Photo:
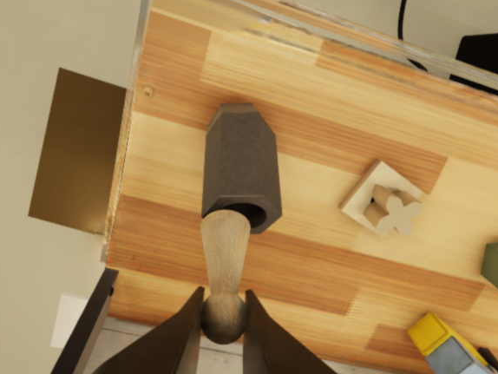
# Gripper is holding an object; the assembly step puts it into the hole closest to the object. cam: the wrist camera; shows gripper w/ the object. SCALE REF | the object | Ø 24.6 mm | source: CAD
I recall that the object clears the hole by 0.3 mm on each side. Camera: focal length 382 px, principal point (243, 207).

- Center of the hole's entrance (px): (241, 216)
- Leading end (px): (225, 227)
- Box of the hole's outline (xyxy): [217, 202, 266, 229]
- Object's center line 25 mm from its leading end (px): (224, 266)
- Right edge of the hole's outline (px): (266, 216)
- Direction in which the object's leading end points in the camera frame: [-0.02, -0.67, 0.74]
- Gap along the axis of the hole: 6.4 mm
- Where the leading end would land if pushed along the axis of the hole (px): (225, 216)
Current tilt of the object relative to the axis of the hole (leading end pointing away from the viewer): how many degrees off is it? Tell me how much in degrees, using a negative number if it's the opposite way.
14
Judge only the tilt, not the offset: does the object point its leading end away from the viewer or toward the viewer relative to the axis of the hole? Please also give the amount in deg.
Away, 14°
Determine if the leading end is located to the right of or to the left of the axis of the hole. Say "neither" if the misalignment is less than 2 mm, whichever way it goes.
Left
